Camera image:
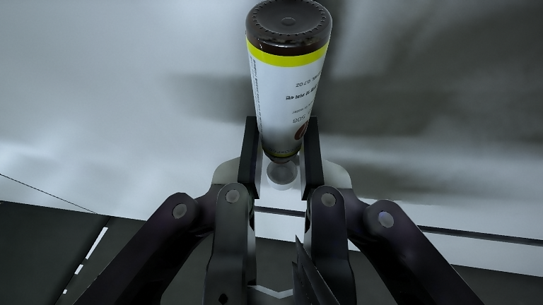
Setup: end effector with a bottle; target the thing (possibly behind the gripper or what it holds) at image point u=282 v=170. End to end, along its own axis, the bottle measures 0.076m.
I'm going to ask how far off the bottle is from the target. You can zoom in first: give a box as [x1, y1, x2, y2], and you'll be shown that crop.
[180, 60, 330, 210]
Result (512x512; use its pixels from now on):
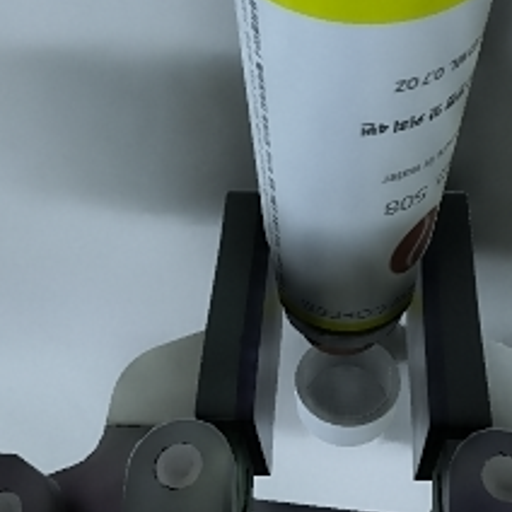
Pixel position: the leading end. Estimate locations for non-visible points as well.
[342, 316]
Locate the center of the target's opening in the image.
[347, 378]
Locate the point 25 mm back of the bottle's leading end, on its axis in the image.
[347, 235]
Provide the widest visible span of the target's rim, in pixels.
88 px
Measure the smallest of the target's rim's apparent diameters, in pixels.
76 px
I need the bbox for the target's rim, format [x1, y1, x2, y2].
[303, 342, 391, 418]
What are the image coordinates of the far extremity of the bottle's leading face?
[345, 278]
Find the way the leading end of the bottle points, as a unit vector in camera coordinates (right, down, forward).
[0.01, 0.48, 0.88]
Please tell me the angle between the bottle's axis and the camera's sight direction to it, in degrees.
29°
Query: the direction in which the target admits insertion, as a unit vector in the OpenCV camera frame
[0.01, 0.59, 0.81]
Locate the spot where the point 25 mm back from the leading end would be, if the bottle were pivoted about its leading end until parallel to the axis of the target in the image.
[347, 218]
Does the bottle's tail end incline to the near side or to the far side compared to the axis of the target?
near side
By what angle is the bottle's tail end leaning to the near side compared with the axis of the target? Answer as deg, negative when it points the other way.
7
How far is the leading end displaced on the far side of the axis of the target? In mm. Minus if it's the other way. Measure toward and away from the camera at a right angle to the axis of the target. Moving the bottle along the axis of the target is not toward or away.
2.3
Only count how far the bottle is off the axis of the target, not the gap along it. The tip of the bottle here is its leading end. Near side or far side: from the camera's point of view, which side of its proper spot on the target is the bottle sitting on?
Far side
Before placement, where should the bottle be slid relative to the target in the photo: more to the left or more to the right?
It should be slid more to the right.
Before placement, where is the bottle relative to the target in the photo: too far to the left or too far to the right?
It's too far to the left.
